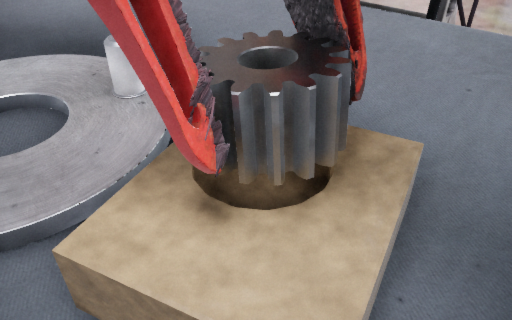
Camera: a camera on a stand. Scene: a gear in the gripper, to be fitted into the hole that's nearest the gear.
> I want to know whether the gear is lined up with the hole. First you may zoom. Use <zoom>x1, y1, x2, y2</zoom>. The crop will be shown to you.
<zoom>150, 30, 410, 290</zoom>
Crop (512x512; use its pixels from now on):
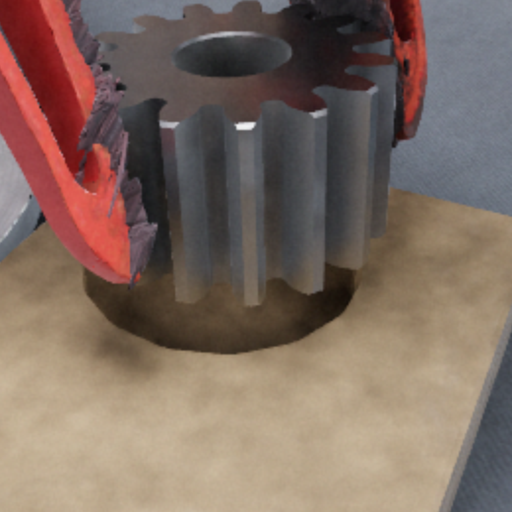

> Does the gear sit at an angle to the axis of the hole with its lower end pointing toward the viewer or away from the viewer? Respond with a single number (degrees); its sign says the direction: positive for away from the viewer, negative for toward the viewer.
-3

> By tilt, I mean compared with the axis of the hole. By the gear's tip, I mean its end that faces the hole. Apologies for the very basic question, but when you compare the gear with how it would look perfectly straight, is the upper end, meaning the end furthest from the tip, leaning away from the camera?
Yes

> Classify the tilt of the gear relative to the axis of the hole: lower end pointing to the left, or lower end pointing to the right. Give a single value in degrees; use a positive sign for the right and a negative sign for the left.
3

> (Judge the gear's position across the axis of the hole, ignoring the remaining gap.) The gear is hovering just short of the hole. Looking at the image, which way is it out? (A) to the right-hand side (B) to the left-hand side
A

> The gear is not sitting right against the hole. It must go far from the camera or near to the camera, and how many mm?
Far from the camera, by 3.8 mm.

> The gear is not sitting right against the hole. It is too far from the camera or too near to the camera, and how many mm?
Too near to the camera, by 3.8 mm.
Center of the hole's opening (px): (221, 256)
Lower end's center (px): (238, 219)
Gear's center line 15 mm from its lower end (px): (234, 125)
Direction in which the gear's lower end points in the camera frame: [0.06, 0.82, 0.56]
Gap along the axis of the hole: 0.98 cm
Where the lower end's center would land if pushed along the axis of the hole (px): (237, 271)
